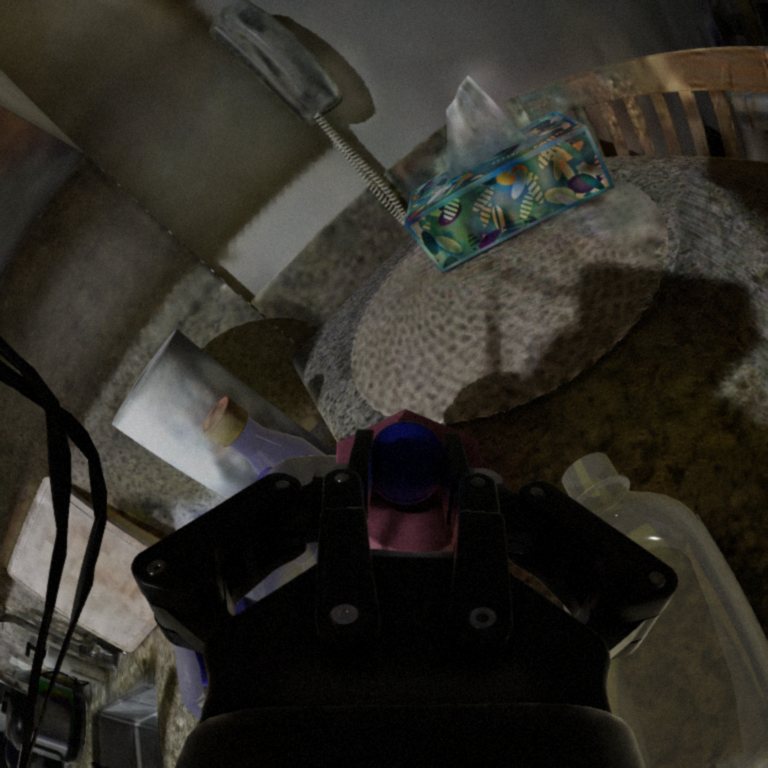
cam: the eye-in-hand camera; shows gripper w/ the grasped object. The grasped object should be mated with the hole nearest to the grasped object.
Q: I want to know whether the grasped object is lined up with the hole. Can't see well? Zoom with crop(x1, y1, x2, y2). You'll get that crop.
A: crop(280, 420, 470, 610)
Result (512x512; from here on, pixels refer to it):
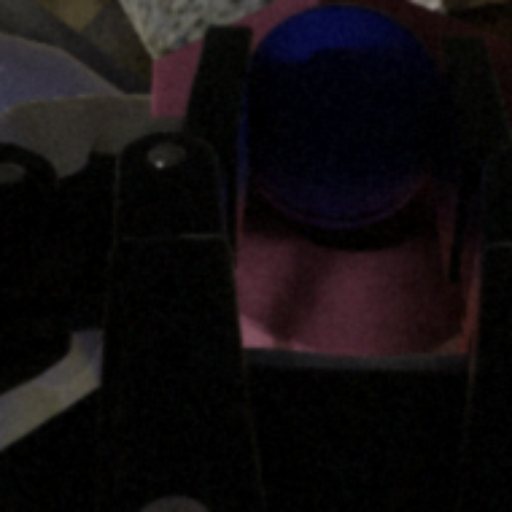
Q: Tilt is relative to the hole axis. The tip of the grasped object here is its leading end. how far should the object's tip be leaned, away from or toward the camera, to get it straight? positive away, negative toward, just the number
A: -2°
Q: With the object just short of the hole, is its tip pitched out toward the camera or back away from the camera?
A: Back away from the camera
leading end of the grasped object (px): [337, 140]
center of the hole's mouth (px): [357, 155]
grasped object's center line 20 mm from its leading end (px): [344, 80]
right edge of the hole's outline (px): [460, 174]
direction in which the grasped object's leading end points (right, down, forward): [0.00, 0.64, 0.77]
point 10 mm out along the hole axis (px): [363, 126]
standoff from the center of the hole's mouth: 4.7 mm
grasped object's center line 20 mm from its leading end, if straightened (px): [349, 75]
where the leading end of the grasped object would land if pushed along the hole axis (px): [335, 154]
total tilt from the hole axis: 3°
